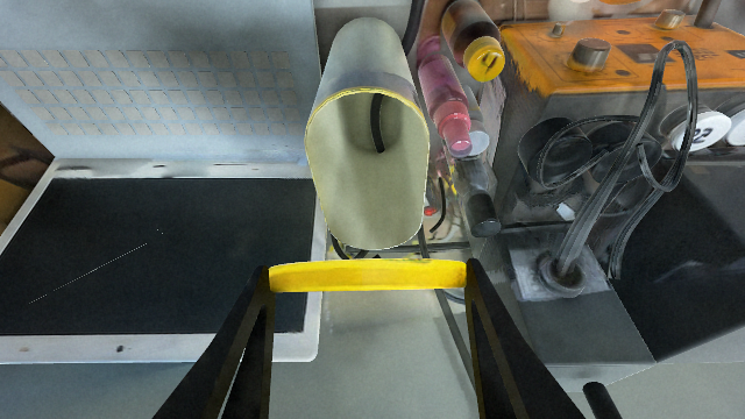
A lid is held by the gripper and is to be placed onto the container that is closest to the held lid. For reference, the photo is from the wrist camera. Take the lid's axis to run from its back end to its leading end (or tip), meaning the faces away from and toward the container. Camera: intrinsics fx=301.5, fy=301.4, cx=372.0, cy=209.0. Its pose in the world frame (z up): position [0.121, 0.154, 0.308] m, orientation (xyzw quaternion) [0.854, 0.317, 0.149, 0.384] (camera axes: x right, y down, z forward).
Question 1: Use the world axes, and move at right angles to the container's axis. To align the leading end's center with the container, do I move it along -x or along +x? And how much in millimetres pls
2.6 mm +x
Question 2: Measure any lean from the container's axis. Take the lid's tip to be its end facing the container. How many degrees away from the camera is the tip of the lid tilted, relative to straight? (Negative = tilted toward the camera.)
-26.4°
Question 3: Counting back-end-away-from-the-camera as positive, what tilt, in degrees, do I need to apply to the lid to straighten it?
-26.4 degrees
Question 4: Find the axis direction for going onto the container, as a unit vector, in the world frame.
[0.00, 0.00, -1.00]
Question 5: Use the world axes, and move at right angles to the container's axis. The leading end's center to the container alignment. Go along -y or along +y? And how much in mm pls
3.8 mm -y
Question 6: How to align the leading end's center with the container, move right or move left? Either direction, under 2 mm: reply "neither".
neither
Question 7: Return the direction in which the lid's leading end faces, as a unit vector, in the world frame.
[-0.30, 0.33, -0.90]
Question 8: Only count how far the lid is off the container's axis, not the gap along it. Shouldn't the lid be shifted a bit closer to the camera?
No
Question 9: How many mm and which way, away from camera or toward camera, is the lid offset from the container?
4.6 mm toward the camera.
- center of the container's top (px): (371, 190)
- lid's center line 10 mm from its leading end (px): (373, 288)
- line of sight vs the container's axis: 45.2°
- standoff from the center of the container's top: 70.9 mm
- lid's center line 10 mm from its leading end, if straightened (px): (373, 286)
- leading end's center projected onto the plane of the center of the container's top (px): (371, 186)
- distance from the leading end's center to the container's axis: 4.6 mm
